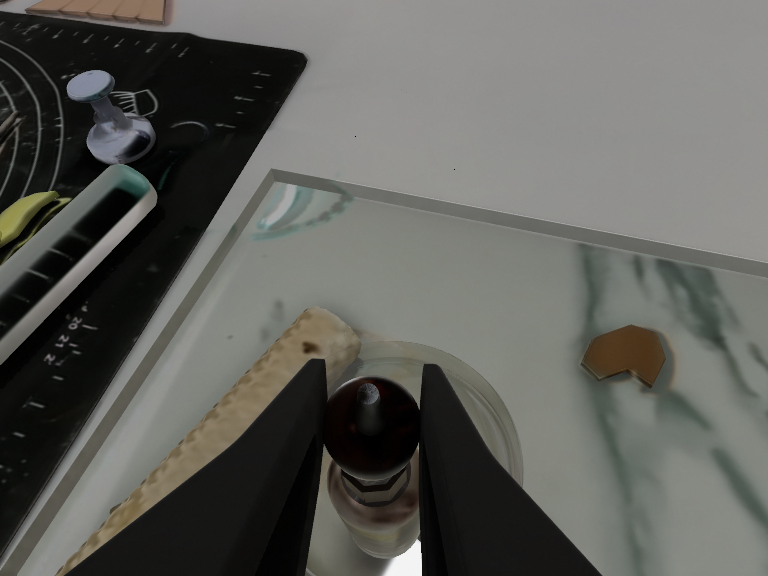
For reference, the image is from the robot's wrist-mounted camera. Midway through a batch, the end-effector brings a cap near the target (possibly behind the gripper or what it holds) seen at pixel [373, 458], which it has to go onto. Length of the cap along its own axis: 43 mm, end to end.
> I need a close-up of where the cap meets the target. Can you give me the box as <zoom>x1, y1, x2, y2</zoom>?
<zoom>280, 240, 550, 510</zoom>
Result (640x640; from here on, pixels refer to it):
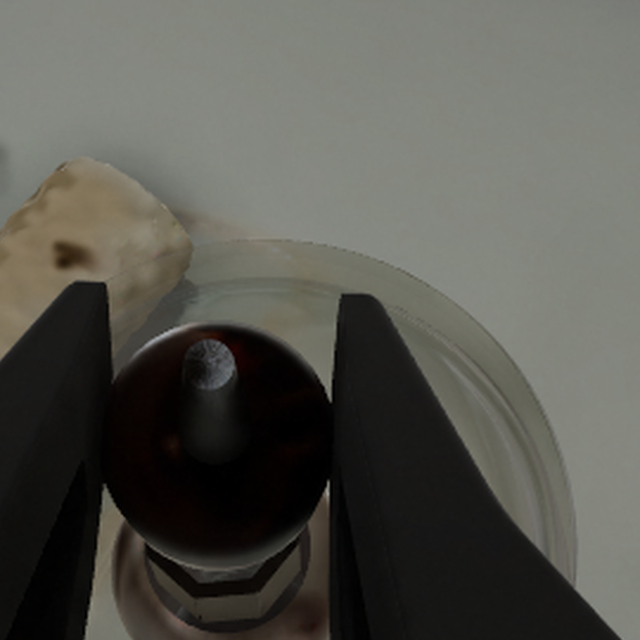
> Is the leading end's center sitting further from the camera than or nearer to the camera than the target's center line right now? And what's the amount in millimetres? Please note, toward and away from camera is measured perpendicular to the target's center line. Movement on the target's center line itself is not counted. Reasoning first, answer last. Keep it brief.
Leading end at x=219, y=459, target at x=221, y=517
Gap along the axis ≈ 5.0 mm
Pushed straight on, it lands at x=222, y=476
Its miss has a component of 39.6 px further from the camera
Scale that way ≈ 10.14 px/mm
Offset = 39.6 / 10.14 = 3.9 mm
Final answer: further, 3.9 mm
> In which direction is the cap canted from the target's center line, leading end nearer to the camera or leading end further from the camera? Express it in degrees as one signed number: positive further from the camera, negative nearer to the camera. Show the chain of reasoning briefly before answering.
If it were straight, the cap would be seen about 19° from end-on
It's seen about 8° from end-on
Its tail end leans 19 - 8 = 11° nearer to the camera, so its leading end points further from the camera
Final answer: 11
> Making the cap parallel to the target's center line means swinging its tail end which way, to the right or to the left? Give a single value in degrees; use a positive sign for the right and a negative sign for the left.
-1
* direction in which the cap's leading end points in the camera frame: [0.00, 0.40, 0.92]
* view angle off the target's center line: 16 degrees
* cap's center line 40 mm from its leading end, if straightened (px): x=181, y=271
